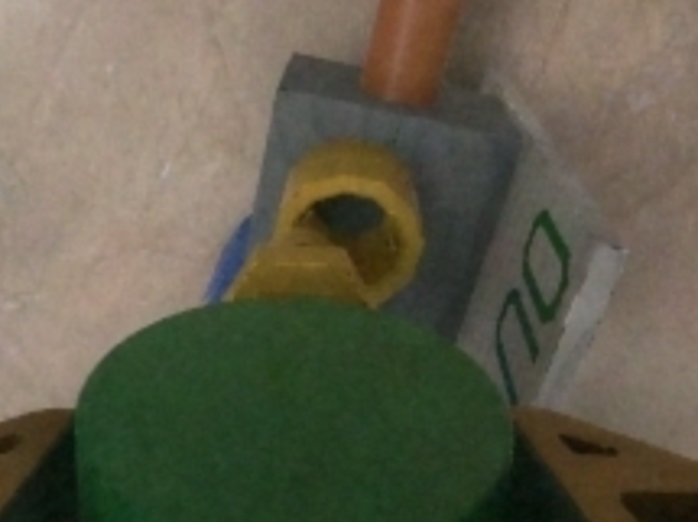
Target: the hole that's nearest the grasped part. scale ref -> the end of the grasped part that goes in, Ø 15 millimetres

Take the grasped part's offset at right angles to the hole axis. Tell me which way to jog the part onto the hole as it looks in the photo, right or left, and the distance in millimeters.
Right, 8.4 millimeters
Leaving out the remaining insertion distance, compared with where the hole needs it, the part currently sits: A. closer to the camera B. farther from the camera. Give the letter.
B
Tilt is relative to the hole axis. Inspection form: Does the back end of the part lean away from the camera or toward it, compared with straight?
The back end leans 5° toward the camera.
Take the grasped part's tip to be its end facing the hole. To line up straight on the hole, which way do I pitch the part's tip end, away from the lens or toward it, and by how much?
Toward the lens, 5°
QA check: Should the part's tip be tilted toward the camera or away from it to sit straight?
The tip should be tilted 5° toward the camera.
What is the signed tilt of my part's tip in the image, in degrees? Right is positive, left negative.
-3°
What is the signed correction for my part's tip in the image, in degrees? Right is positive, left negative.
3°
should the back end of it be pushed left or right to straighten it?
left
